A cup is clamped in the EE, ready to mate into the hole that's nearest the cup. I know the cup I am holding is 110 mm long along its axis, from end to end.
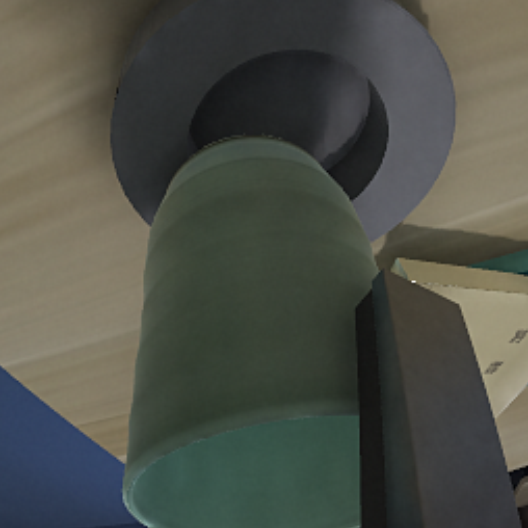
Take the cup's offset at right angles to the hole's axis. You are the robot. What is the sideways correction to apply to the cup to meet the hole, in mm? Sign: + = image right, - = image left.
+19.0 mm
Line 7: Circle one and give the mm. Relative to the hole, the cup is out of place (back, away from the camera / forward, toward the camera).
Back, away from the camera, 17.8 mm
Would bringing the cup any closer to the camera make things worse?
No
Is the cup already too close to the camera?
No
